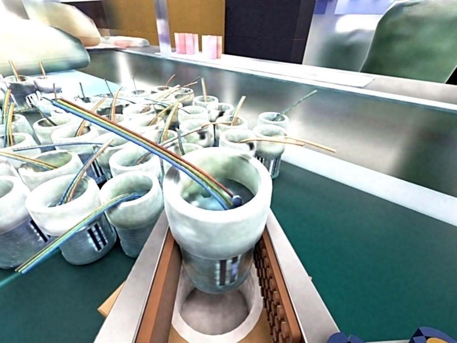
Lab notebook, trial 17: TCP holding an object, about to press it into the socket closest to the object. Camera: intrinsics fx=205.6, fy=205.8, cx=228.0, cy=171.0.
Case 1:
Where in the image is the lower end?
(217, 256)
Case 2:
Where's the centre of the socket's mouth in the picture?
(215, 286)
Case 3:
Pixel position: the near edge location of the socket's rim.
(214, 335)
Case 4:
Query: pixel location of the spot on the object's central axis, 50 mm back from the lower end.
(218, 181)
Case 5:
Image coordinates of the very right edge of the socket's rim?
(254, 286)
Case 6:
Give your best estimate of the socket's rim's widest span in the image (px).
84 px
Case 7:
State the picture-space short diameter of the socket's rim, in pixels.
79 px
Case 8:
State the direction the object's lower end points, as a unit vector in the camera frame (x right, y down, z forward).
[-0.04, 0.76, 0.65]
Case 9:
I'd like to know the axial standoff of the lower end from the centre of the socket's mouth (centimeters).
0.3 cm
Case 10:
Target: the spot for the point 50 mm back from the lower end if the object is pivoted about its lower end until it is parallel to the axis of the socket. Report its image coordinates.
(218, 172)
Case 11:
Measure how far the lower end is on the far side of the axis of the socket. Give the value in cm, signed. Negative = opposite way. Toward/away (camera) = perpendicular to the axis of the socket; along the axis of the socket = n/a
1.3
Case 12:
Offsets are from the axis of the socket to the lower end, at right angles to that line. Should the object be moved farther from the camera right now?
No
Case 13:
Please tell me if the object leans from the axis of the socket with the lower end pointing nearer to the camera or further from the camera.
Further
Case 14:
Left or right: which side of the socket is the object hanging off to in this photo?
right
